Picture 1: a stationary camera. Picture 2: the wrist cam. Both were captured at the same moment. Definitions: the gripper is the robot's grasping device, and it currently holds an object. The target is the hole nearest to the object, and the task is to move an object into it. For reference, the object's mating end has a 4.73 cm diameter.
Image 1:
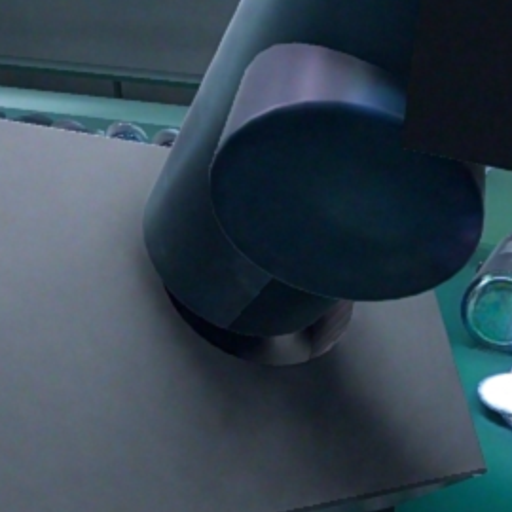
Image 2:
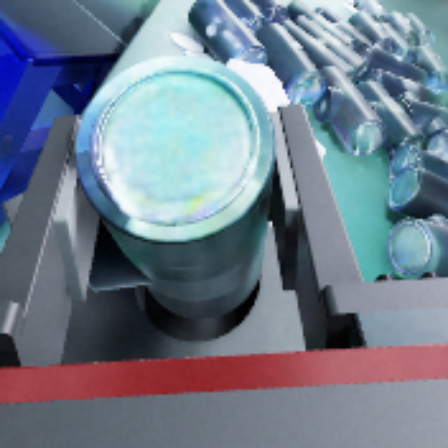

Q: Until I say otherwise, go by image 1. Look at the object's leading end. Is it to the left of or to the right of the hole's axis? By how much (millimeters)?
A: left, 6.7 mm
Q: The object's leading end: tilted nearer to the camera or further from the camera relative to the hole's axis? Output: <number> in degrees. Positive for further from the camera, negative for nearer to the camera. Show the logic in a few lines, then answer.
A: If it were straight, the object would be seen about 37° from end-on
It's seen about 39° from end-on
Its back end leans 39 - 37 = 2° further from the camera, so its leading end points nearer to the camera
Final answer: -2
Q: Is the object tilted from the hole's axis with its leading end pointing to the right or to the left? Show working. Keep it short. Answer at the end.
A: Leading end at (247, 248)
50 mm back along its center line: (355, 109)
If it were straight, that would be at (340, 102)
The difference has a component of 16.3 px to the right
At about 5.95 px/mm, that's 16.3 / 5.95 = 2.7 mm
Its back end leans asin(2.7 / 50) = 3° that way, so its leading end points to the left
Final answer: left
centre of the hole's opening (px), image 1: (265, 272)
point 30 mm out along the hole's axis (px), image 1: (316, 203)
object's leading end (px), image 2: (201, 253)
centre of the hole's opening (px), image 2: (197, 272)
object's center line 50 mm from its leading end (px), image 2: (192, 214)
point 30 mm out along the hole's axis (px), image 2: (190, 248)
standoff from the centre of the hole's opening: 3.1 mm
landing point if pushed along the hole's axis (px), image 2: (202, 255)
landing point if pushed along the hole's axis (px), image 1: (243, 255)
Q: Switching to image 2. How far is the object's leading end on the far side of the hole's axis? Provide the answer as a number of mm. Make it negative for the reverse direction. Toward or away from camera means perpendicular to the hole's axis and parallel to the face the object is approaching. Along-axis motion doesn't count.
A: 5.8
